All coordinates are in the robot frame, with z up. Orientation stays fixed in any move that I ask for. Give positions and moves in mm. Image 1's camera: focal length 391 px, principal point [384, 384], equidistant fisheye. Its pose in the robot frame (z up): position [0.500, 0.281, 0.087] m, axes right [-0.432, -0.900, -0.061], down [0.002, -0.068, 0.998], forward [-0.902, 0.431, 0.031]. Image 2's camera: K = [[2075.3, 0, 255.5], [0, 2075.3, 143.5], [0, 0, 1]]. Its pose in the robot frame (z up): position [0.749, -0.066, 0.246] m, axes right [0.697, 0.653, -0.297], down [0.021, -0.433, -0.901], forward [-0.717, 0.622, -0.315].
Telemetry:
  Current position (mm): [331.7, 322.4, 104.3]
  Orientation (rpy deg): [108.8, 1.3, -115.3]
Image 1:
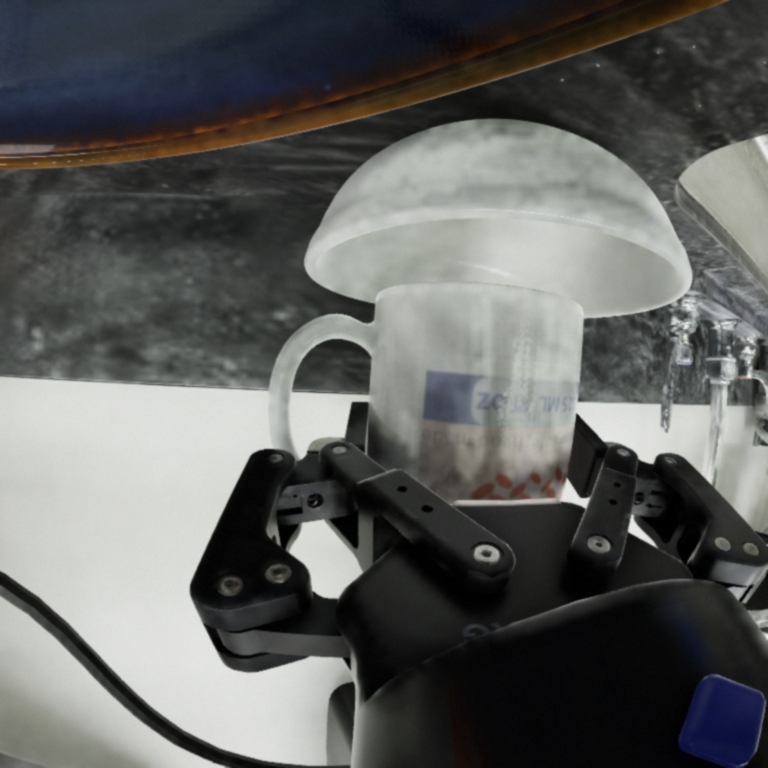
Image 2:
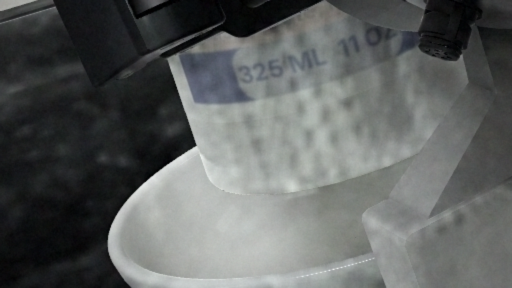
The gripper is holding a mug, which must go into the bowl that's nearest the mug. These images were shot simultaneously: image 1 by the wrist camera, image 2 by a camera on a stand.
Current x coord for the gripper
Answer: 331.7 mm

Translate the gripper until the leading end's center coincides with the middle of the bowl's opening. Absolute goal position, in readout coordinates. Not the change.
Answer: [338.0, 314.1, 100.4]
